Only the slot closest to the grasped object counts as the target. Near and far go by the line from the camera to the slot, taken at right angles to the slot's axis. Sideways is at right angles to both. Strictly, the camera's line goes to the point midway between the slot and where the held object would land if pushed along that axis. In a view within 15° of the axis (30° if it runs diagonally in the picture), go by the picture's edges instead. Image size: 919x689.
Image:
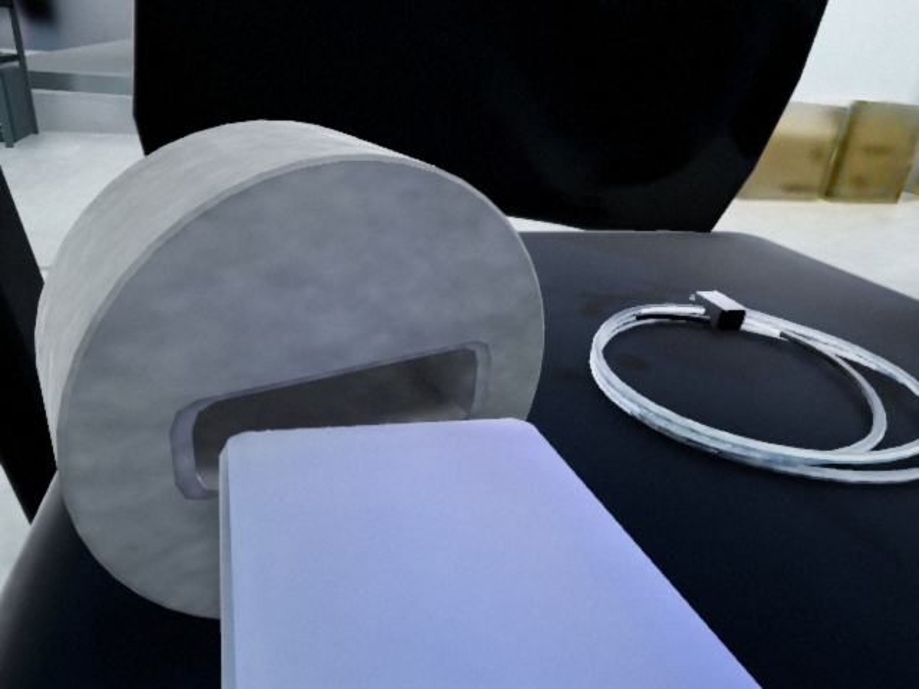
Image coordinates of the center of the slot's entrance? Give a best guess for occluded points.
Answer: (353, 413)
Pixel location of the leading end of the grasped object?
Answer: (384, 453)
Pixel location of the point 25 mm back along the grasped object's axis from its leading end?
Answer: (422, 540)
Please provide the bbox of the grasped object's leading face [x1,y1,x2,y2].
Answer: [225, 414, 524, 497]
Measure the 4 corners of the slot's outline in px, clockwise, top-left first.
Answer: (189, 407), (480, 344), (472, 418), (198, 497)
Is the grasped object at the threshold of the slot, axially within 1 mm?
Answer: no
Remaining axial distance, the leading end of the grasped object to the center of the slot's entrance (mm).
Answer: 12.8 mm
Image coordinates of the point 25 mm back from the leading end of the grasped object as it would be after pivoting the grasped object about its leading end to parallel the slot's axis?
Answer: (460, 535)
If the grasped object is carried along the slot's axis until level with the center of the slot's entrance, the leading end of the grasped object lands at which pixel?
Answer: (353, 420)
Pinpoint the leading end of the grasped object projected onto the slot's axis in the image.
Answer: (383, 446)
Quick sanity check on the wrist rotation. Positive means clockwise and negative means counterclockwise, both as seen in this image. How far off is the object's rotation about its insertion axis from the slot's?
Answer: 4°
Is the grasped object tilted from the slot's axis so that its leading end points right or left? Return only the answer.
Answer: right
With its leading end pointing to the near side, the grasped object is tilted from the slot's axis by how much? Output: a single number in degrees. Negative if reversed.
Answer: -11
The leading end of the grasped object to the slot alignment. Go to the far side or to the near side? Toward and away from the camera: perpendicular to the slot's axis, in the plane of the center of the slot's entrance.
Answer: near side
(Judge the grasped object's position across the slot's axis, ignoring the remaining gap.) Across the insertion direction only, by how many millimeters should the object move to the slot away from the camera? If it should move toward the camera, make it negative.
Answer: -1.4 mm
